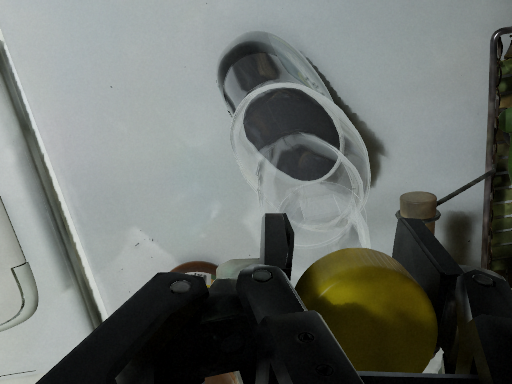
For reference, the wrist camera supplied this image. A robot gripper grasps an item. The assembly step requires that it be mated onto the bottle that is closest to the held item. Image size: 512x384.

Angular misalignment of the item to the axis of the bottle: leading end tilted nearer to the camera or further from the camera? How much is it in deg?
Further, 13 deg
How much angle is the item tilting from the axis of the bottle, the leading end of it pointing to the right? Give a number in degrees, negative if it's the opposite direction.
-4
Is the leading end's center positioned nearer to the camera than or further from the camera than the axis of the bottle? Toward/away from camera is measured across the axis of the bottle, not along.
Further
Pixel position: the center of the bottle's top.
x=328, y=251
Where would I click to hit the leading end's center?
x=354, y=309
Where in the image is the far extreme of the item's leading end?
x=374, y=365
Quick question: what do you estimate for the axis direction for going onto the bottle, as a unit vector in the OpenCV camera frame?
[-0.04, -0.40, 0.92]
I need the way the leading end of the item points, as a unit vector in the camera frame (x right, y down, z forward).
[-0.03, -0.18, 0.98]
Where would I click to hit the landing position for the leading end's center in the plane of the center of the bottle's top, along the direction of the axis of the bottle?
x=334, y=252
